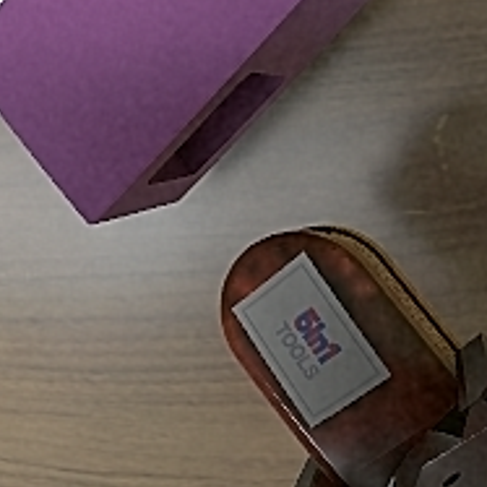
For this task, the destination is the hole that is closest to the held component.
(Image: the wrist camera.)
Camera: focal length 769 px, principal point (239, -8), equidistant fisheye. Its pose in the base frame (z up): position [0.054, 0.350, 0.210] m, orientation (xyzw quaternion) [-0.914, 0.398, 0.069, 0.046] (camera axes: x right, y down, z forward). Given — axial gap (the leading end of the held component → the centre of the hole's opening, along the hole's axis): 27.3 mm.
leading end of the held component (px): (266, 243)
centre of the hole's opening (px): (219, 129)
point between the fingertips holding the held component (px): (424, 441)
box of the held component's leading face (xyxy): [218, 220, 308, 269]
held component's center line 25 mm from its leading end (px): (341, 337)
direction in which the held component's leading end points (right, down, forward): [-0.60, -0.69, 0.41]
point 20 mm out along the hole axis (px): (279, 191)
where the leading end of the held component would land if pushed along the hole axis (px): (180, 150)
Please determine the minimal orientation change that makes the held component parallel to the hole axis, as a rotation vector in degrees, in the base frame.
[5, 1, 4]
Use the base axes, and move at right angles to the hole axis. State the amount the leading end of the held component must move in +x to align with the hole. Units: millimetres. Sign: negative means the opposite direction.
6.5
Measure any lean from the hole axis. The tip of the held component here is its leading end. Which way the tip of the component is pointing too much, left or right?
It points too much to the right.
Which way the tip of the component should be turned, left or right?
It should be turned to the left.
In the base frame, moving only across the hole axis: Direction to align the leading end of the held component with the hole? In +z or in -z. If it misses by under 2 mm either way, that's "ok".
-z
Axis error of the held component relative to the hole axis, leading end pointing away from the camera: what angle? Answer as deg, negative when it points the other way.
4
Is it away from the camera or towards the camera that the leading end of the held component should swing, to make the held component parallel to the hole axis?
towards
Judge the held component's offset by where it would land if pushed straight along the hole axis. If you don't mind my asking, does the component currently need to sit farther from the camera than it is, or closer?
farther
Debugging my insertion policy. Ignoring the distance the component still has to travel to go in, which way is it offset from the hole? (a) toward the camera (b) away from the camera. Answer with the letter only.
a
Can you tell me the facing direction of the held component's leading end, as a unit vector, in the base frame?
[0.07, 0.95, -0.29]
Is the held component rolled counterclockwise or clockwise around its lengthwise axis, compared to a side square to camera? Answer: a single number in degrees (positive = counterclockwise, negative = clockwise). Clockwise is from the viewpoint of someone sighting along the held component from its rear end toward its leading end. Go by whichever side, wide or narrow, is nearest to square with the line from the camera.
18
